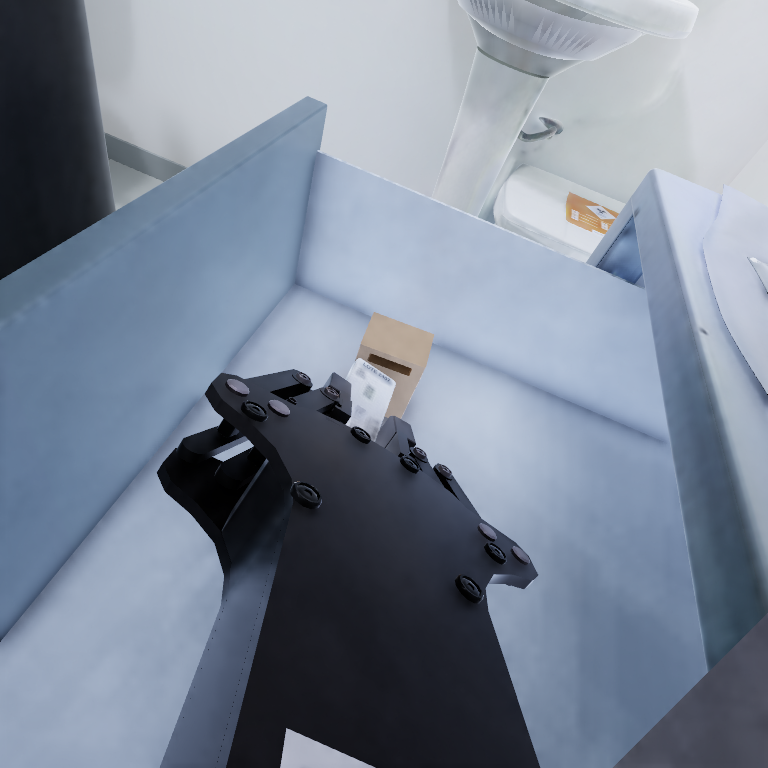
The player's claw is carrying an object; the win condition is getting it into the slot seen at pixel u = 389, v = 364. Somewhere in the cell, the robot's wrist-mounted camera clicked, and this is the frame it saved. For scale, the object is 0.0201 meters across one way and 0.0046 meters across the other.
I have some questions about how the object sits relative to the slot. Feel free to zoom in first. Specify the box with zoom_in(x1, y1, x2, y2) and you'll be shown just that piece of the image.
zoom_in(300, 320, 460, 480)
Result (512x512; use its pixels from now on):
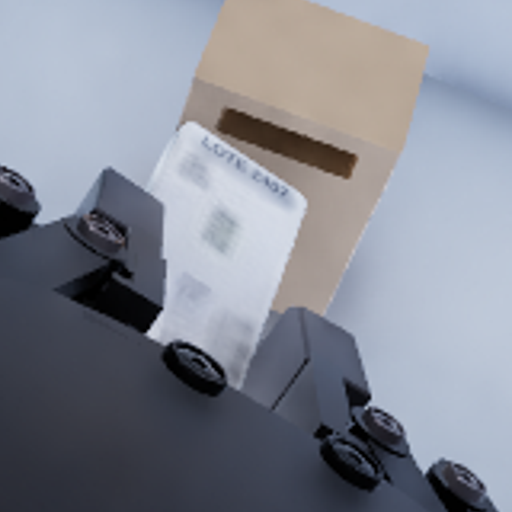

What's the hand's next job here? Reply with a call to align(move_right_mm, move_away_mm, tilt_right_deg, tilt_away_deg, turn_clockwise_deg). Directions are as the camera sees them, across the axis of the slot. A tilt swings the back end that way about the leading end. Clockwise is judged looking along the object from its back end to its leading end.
align(4.8, 5.2, 2, 6, -15)

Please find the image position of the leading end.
[241, 167]

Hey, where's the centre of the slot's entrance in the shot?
[286, 143]

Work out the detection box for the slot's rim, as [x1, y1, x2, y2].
[214, 105, 360, 180]

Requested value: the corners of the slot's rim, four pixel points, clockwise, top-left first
[223, 105], [360, 156], [349, 180], [214, 130]

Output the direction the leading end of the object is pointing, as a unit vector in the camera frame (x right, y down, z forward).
[0.23, -0.60, 0.77]

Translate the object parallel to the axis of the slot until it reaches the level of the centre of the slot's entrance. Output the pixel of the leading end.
[263, 106]
